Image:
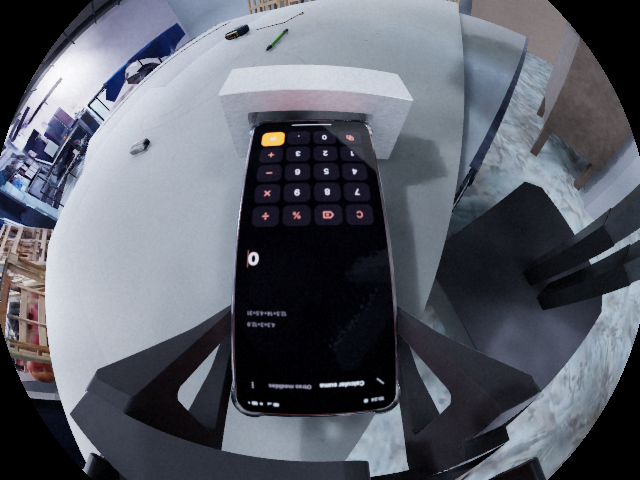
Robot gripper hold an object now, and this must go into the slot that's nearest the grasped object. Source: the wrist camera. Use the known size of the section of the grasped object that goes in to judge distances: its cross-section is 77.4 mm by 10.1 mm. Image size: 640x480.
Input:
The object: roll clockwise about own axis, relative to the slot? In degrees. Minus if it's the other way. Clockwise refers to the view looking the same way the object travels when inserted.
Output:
-3

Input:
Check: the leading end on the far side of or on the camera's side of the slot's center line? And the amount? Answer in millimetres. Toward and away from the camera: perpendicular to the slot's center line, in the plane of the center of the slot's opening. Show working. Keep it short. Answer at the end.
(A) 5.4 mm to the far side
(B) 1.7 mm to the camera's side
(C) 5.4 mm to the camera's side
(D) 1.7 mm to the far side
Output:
Leading end at (310, 122), slot at (310, 119)
Gap along the axis ≈ 1.2 mm
Pushed straight in, it lands at (310, 121)
Its miss has a component of 2.0 px away from the camera
Scale that way ≈ 1.17 px/mm
Offset = 2.0 / 1.17 = 1.7 mm
Answer: D

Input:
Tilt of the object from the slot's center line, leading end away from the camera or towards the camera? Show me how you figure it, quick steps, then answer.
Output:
If it were straight, the object would be seen about 38° from end-on
It's seen about 42° from end-on
Its tail end leans 42 - 38 = 4° away from the camera, so its leading end points towards the camera
Answer: towards

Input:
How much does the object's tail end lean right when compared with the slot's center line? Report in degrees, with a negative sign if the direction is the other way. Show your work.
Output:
Leading end at (310, 122)
50 mm back along its center line: (311, 185)
If it were straight, that would be at (312, 181)
The difference has a component of 1.0 px left
At about 1.91 px/mm, that's 1.0 / 1.91 = 0.5 mm
Its tail end leans asin(0.5 / 50) = 1° that way, so its leading end points right
Answer: -1

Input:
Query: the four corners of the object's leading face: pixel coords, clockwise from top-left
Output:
(258, 119), (363, 117), (360, 128), (261, 129)

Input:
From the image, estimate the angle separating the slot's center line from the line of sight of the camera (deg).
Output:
37 degrees

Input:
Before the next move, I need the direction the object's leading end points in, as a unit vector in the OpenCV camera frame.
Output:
[-0.03, -0.95, 0.32]
